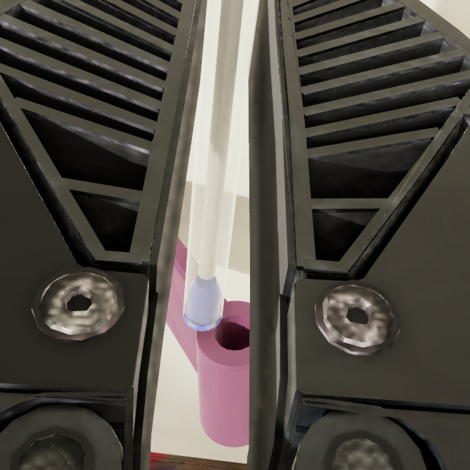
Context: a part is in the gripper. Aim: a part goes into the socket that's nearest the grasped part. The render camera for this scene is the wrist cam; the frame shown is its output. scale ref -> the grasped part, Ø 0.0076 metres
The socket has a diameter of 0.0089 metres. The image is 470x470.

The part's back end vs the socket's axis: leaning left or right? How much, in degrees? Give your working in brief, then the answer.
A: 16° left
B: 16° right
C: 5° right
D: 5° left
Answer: Leading end at (202, 317)
50 mm back along its center line: (221, 116)
If it were straight, that would be at (195, 114)
The difference has a component of 26.3 px right
At about 6.34 px/mm, that's 26.3 / 6.34 = 4.1 mm
Its back end leans asin(4.1 / 50) = 5° that way, so its leading end points left
So: C

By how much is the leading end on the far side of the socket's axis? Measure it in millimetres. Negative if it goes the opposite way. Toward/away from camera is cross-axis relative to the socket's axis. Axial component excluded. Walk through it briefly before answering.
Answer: Leading end at (202, 317), socket at (235, 332)
Gap along the axis ≈ 13.7 mm
Pushed straight in, it lands at (203, 361)
Its miss has a component of 27.4 px toward the camera
Scale that way ≈ 4.18 px/mm
Offset = 27.4 / 4.18 = 6.6 mm
So: -6.6
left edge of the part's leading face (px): (182, 317)
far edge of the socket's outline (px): (234, 314)
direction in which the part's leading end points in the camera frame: [-0.12, 0.83, 0.55]
